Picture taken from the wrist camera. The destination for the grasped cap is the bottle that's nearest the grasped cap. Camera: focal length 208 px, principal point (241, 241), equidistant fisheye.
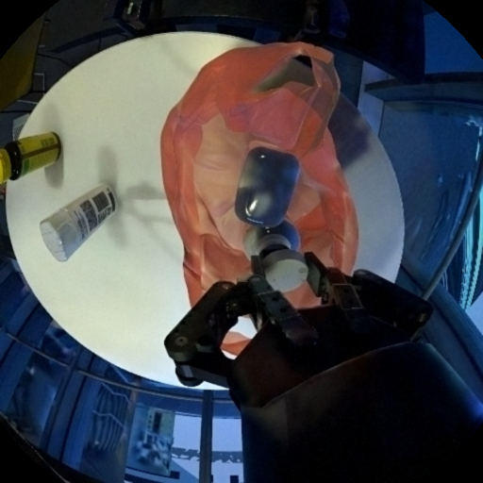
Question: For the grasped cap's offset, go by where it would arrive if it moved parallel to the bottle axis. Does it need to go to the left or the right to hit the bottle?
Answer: left
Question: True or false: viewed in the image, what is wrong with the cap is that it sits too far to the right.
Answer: True
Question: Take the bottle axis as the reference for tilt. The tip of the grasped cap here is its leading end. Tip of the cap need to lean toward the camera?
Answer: No
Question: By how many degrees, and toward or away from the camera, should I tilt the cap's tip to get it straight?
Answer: 6 degrees, away from the camera.
